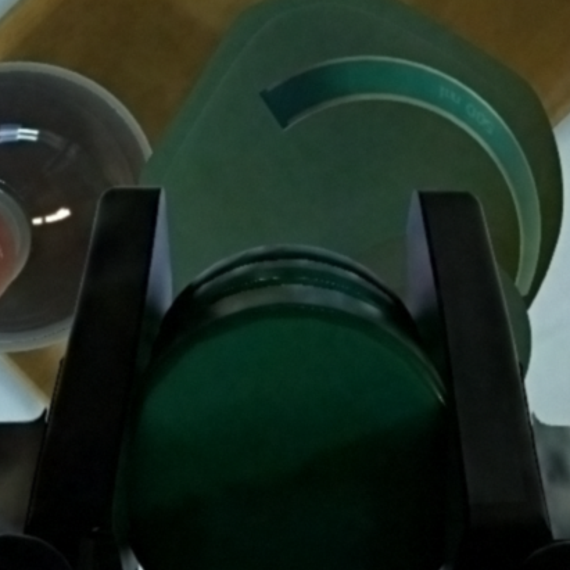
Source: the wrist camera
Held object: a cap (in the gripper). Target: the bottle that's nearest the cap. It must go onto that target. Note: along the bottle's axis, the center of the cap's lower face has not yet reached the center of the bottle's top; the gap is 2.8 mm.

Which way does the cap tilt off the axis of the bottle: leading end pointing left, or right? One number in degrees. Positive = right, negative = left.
+1
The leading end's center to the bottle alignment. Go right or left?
right
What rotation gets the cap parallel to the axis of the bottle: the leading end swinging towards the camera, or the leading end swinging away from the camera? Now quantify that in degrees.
0°
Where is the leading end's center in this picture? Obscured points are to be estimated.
(287, 379)
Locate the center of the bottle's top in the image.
(421, 343)
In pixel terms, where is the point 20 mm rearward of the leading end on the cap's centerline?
(290, 464)
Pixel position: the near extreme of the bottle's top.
(393, 236)
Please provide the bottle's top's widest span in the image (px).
222 px
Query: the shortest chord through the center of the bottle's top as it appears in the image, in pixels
215 px
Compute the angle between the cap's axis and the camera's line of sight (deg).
21°
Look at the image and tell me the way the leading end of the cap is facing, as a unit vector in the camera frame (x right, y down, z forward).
[0.00, -0.03, 1.00]
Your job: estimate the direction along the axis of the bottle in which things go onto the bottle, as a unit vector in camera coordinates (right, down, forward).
[-0.01, -0.04, 1.00]
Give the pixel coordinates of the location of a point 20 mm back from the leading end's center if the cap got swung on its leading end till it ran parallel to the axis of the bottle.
(294, 465)
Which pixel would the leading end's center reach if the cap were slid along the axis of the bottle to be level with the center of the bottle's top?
(286, 369)
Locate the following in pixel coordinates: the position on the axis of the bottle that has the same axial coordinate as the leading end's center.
(426, 351)
